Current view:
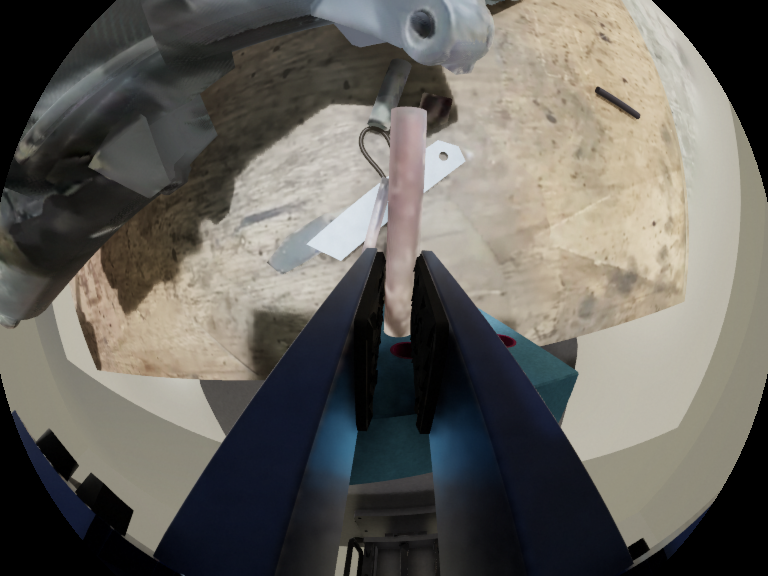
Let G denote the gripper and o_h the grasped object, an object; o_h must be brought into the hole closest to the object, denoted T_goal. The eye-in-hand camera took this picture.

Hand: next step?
Swing the object's rear end 8° to the far side, pivoting on its leading end. Shift the object 4.5 mm right and 3.3 mm to the near side. Then guide it straight in.

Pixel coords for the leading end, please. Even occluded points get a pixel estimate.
[398, 330]

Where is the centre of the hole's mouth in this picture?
[409, 350]

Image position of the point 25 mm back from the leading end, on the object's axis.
[402, 261]

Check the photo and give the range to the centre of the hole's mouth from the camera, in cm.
9.4 cm

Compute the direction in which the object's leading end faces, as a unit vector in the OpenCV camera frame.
[-0.03, 0.92, 0.39]

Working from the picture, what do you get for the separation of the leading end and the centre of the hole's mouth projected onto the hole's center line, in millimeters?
5.8

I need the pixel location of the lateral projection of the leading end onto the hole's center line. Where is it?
[411, 335]

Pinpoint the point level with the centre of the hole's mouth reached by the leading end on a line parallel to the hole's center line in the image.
[397, 345]
